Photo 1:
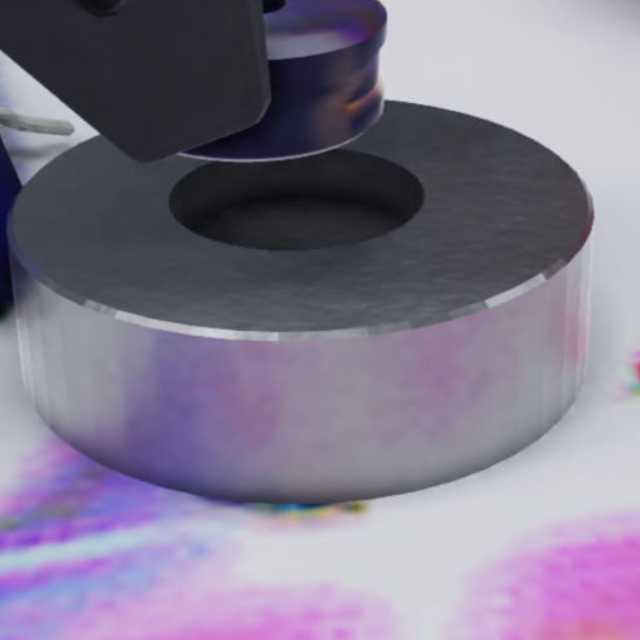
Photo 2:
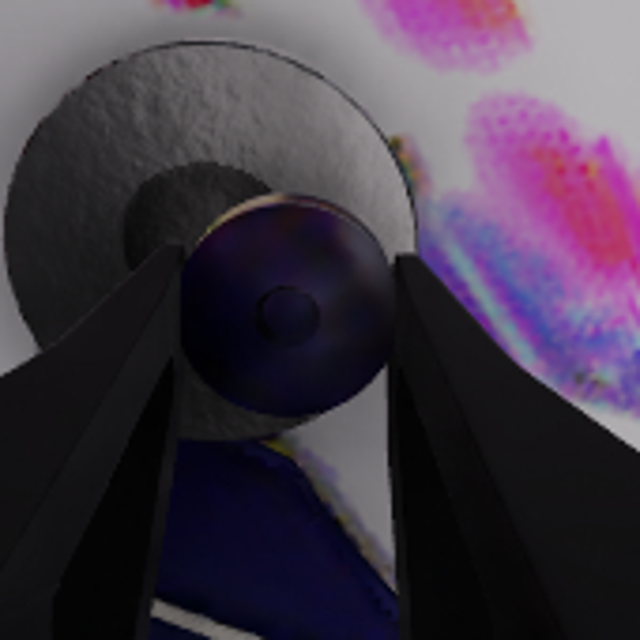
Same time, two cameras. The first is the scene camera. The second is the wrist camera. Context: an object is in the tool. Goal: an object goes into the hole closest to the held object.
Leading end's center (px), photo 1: (244, 110)
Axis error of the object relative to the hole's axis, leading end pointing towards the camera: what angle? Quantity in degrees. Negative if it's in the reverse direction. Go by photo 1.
-1
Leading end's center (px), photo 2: (289, 292)
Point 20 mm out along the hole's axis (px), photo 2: (187, 295)
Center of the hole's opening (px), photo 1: (295, 194)
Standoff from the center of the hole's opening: 0.0147 m
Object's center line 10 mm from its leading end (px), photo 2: (287, 313)
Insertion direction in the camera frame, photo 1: [0.06, 0.92, 0.39]
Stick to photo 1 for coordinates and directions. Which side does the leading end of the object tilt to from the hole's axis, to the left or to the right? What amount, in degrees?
Left, 2 degrees
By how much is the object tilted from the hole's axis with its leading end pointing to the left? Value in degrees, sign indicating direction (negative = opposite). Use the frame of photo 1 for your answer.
2
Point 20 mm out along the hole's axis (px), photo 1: (290, 22)
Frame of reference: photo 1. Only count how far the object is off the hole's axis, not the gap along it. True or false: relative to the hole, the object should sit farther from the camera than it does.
True
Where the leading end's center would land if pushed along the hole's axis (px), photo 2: (291, 262)
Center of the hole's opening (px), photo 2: (205, 254)
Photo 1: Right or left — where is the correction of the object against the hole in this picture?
Right
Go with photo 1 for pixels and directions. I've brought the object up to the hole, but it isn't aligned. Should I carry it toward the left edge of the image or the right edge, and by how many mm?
The right edge, 5.0 mm
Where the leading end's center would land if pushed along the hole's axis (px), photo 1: (250, 242)
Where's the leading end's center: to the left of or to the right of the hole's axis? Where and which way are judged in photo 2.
Right
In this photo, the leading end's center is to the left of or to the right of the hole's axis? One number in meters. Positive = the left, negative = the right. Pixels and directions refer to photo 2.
-0.0128
